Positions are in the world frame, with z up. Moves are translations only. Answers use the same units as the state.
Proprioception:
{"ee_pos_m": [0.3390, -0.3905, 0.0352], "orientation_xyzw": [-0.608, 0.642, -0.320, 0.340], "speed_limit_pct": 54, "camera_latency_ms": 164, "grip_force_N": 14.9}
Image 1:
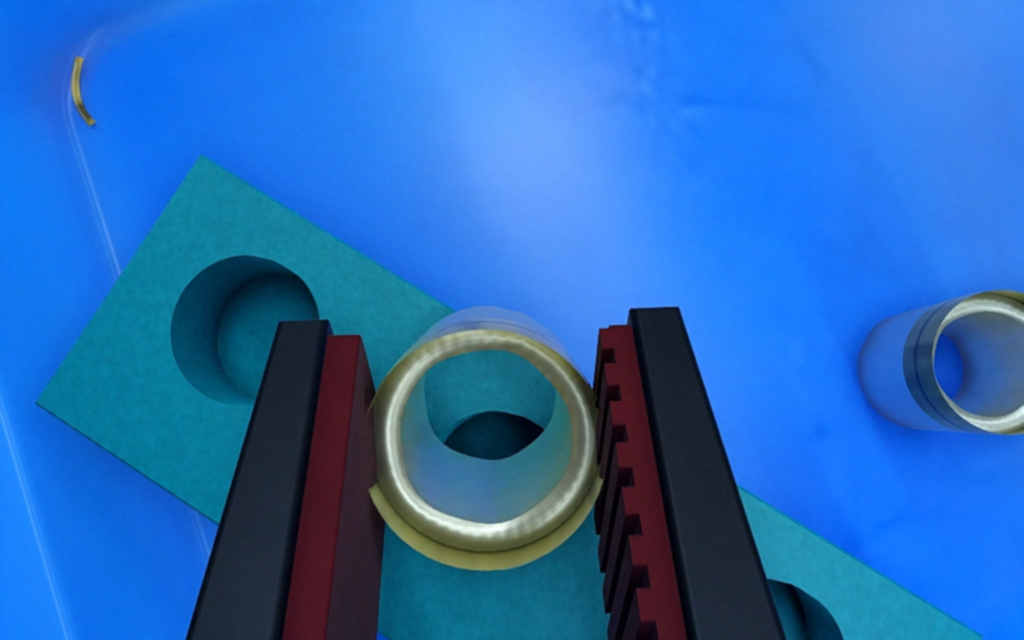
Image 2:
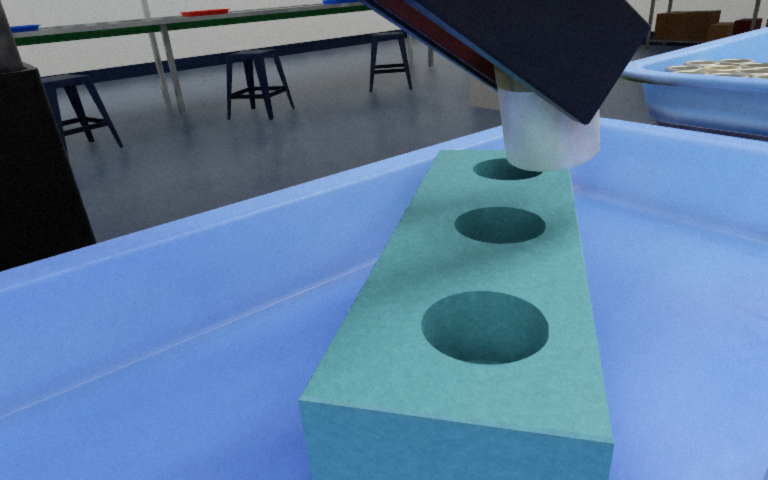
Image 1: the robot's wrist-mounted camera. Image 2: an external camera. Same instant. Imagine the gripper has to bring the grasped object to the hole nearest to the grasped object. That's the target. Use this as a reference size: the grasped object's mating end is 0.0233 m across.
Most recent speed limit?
54%
